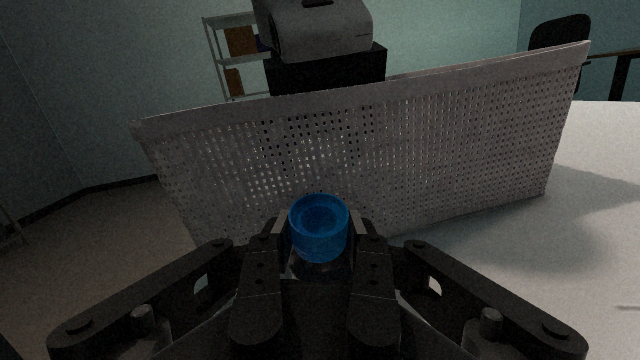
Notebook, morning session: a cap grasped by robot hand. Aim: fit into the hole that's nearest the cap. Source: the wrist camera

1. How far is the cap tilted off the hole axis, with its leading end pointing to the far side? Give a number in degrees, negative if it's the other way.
19.3

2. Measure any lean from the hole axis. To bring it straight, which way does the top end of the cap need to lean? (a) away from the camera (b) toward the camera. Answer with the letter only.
a

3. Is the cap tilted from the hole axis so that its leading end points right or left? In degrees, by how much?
left, 6.1°

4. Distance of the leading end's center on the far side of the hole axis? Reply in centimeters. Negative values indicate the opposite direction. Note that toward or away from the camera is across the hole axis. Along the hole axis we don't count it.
-0.36

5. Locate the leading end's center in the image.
(319, 240)

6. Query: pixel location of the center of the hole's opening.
(331, 252)

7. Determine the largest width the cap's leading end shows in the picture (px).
53 px

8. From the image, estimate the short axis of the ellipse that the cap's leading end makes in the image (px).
44 px

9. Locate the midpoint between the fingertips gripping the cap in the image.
(319, 228)

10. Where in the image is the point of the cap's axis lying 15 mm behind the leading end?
(319, 224)

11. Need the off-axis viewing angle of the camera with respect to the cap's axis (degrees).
37.1°

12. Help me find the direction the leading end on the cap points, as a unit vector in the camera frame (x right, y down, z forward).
[0.02, 0.77, 0.63]

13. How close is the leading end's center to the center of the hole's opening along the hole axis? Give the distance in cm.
1.33 cm

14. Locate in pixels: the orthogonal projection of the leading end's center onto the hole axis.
(328, 235)

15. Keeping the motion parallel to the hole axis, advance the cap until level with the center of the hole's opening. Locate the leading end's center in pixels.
(323, 257)
